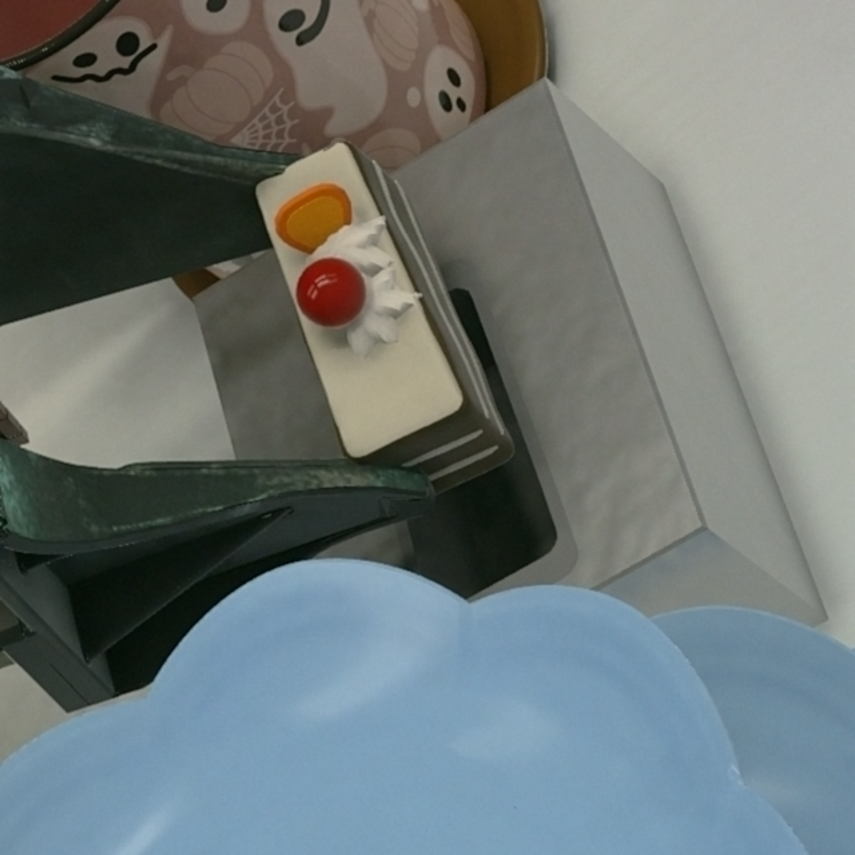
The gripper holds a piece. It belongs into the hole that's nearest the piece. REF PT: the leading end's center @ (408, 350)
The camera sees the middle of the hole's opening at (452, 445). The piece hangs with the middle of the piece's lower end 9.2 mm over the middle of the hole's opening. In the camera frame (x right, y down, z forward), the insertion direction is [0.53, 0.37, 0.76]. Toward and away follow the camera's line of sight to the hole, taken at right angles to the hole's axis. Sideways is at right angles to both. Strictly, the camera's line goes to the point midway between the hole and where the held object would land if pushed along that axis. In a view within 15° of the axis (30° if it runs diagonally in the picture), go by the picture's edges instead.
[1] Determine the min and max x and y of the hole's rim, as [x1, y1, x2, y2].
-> [353, 276, 561, 619]

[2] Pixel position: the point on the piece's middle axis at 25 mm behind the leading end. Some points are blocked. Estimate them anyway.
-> (367, 310)

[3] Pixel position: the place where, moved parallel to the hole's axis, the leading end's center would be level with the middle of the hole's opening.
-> (432, 367)

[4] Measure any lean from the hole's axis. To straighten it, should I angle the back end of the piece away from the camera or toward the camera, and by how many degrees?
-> Away from the camera, 14 degrees

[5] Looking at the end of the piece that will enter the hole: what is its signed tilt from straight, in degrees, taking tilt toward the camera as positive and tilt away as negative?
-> -14°

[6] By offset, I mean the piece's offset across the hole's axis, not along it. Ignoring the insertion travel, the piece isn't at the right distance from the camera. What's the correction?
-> Bring it closer to the camera.

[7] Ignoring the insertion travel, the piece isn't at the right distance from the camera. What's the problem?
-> It's too far from the camera.

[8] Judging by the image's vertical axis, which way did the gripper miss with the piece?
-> Up

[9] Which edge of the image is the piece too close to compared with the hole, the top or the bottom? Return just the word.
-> top

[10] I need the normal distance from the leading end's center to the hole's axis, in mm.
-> 19.6
